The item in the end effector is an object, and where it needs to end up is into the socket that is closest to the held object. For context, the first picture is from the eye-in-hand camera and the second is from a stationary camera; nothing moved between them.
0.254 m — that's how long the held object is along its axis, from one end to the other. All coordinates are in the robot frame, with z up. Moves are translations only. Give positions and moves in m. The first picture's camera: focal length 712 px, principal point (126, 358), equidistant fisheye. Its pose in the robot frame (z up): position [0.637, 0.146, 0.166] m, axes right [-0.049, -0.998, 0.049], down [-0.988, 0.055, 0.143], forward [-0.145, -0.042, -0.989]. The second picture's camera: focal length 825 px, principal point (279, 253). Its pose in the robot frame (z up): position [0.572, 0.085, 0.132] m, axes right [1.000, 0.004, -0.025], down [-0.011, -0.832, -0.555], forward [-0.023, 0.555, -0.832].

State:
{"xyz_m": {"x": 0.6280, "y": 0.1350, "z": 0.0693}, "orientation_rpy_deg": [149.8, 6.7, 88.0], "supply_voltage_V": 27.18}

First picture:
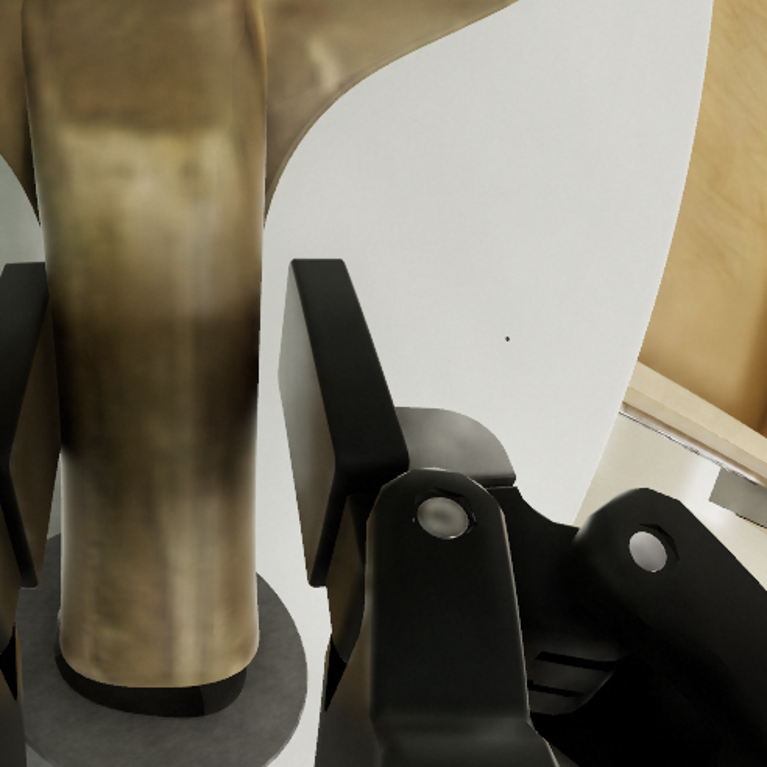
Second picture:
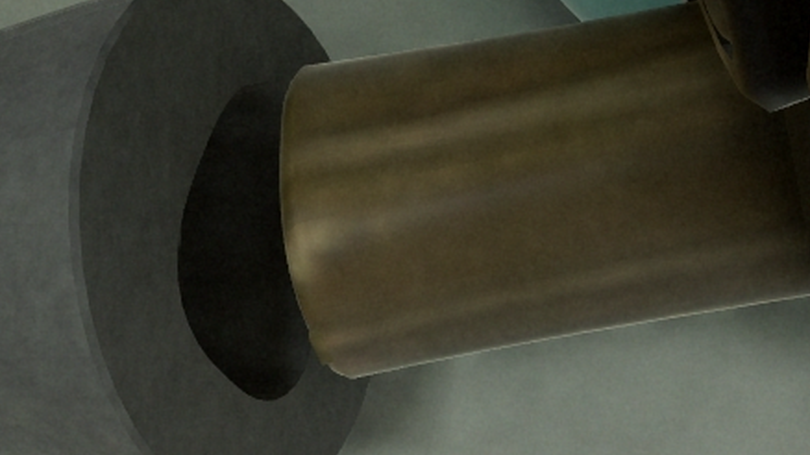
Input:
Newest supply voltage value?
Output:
27.18 V
